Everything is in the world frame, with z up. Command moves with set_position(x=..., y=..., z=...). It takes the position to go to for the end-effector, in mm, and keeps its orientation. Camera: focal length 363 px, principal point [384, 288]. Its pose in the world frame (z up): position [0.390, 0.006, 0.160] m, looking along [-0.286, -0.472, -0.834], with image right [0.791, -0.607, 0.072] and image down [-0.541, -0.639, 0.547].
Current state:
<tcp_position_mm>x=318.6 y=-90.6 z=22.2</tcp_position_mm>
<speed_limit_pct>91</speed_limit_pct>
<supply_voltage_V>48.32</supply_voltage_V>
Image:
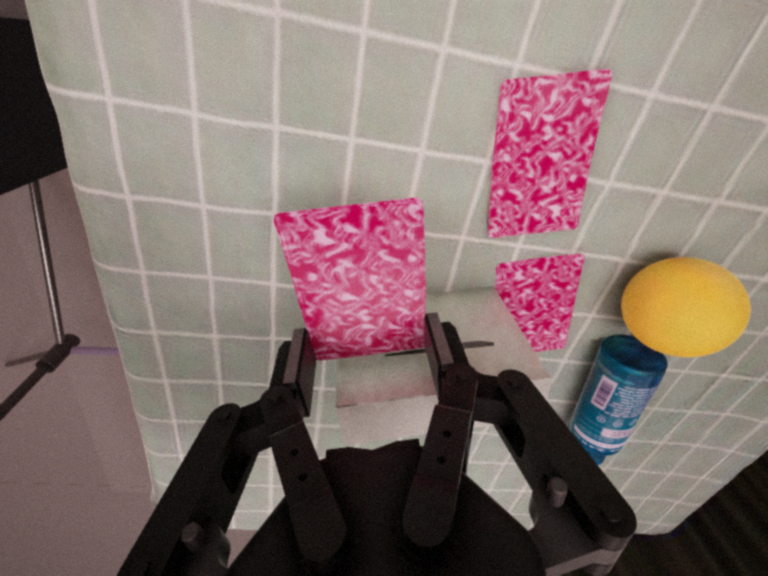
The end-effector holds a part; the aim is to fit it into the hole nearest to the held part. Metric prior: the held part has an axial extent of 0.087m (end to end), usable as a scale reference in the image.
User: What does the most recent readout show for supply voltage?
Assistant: 48.32 V

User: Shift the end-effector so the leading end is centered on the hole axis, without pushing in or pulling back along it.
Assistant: set_position(x=350.4, y=-110.5, z=11.1)

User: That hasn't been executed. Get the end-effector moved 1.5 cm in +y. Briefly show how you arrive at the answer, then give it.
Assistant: Now at x=318.6 y=-90.6 z=22.2
Move by x=0.0 y=15.0 z=0.0
x: 318.6 + 0.0 = 318.6
y: -90.6 + 15.0 = -75.6
z: 22.2 + 0.0 = 22.2
Answer: set_position(x=318.6, y=-75.6, z=22.2)
